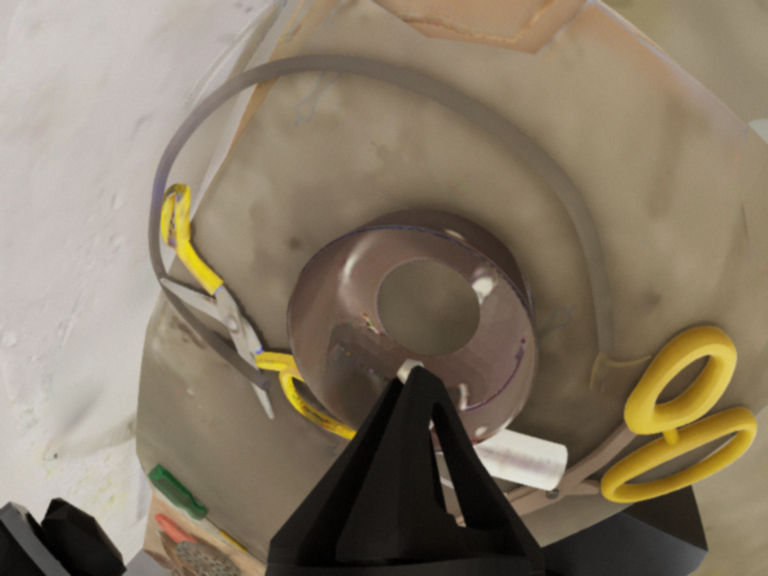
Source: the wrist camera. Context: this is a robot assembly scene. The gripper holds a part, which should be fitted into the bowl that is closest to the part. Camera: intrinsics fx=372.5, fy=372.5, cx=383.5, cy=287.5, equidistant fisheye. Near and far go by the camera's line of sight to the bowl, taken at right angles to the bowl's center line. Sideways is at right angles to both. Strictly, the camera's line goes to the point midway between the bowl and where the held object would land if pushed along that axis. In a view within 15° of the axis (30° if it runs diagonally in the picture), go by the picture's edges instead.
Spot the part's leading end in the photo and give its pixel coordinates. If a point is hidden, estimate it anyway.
(413, 369)
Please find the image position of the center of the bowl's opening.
(401, 358)
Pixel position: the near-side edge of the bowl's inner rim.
(457, 243)
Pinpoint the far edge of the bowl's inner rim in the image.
(362, 434)
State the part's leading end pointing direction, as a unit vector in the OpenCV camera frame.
[0.34, -0.36, 0.87]
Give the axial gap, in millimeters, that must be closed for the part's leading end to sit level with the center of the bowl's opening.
2.6 mm
